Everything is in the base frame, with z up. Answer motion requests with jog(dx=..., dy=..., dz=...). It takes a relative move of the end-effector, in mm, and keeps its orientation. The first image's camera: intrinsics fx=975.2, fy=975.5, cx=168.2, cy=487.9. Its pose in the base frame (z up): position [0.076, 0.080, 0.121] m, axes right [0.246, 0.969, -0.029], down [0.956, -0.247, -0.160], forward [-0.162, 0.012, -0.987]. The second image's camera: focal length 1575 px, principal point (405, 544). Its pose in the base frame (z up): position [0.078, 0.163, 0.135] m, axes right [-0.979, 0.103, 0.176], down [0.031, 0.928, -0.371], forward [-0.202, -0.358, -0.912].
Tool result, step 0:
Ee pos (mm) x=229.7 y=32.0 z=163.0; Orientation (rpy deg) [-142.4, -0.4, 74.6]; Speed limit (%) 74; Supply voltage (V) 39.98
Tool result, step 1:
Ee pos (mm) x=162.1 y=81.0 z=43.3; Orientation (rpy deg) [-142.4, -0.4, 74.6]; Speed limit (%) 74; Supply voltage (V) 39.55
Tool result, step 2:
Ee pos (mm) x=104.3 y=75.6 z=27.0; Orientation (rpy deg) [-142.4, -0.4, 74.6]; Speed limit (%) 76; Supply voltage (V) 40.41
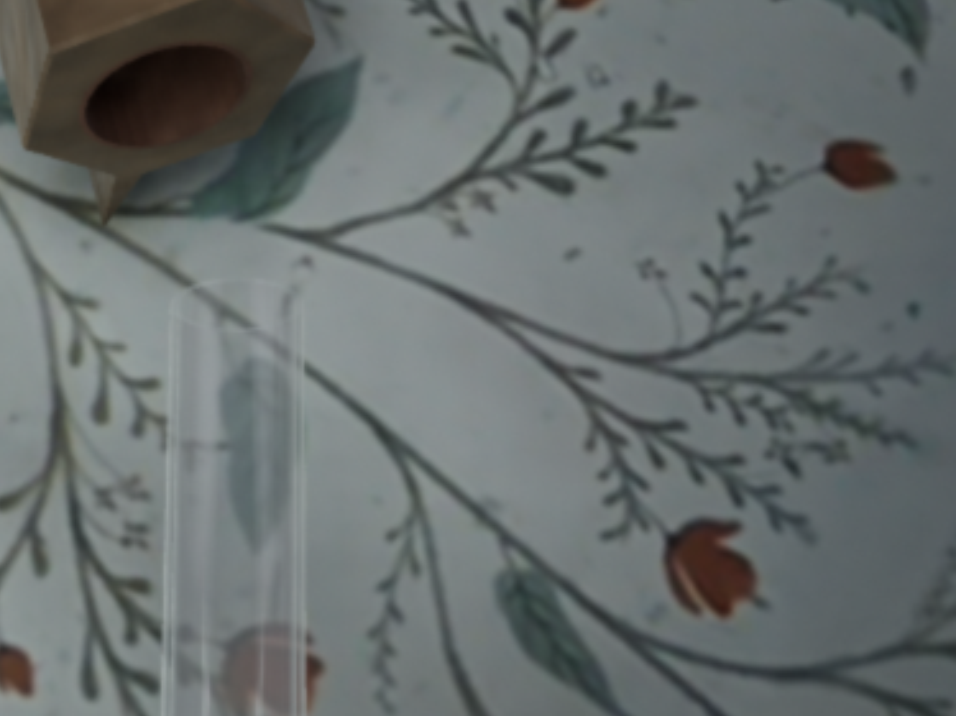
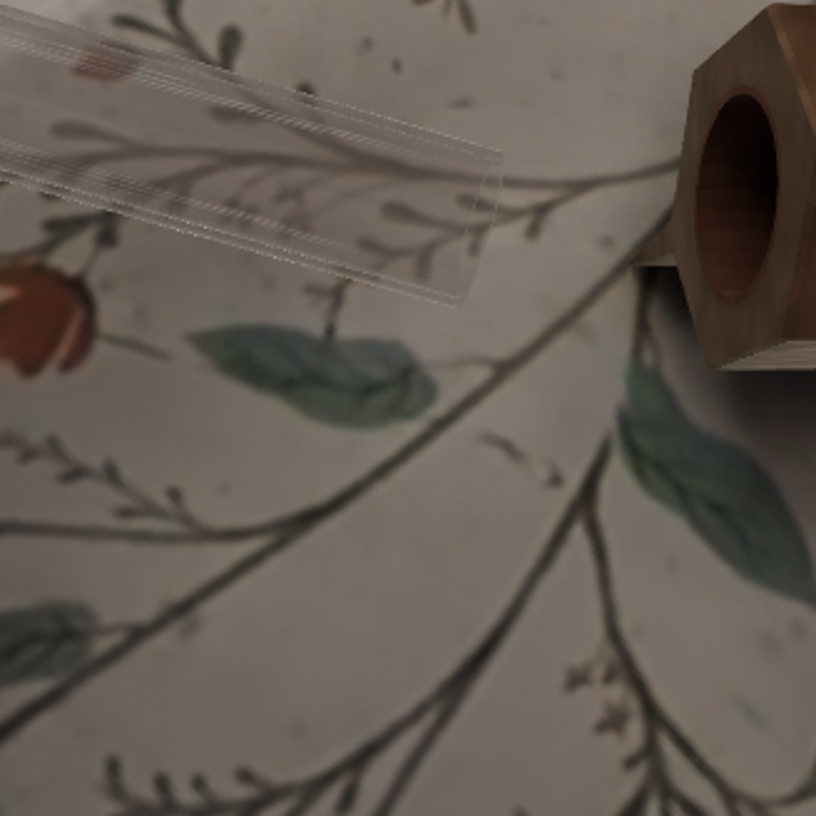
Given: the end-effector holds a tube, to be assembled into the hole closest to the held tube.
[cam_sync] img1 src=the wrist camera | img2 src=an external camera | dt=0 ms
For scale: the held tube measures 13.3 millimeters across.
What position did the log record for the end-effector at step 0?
x=229.7 y=32.0 z=163.0
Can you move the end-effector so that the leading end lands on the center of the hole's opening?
jog(dx=-22.0, dy=-1.7, dz=3.0)
